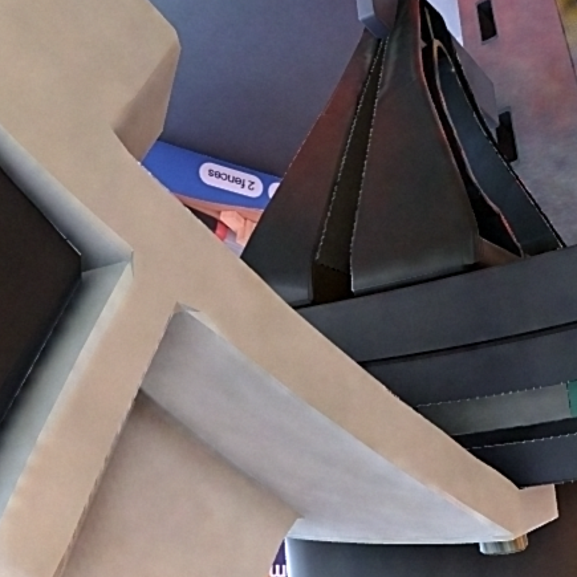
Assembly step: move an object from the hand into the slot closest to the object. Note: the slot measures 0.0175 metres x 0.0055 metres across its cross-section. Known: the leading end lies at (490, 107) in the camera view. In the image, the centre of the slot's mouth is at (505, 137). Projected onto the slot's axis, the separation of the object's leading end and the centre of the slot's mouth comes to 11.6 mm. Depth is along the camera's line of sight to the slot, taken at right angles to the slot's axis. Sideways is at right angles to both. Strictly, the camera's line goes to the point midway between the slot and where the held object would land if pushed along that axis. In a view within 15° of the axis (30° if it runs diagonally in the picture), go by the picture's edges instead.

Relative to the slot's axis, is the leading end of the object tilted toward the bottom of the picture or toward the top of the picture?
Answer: Down

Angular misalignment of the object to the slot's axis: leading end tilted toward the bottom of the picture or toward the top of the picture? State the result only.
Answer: Down

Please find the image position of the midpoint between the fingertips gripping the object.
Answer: (408, 11)

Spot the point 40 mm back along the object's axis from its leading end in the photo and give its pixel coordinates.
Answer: (418, 27)

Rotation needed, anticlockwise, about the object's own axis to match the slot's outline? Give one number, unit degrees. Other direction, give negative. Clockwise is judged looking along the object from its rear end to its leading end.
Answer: 1

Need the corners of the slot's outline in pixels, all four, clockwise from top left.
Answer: (493, 116), (509, 109), (517, 159), (500, 166)

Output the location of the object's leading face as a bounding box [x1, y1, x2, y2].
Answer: [481, 82, 500, 132]

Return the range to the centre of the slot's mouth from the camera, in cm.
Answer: 18.8 cm

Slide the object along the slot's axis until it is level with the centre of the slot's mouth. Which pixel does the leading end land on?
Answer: (510, 125)

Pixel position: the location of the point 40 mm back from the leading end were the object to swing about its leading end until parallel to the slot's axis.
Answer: (406, 28)

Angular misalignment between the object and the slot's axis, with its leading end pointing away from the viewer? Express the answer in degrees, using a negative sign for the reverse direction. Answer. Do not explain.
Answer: 4
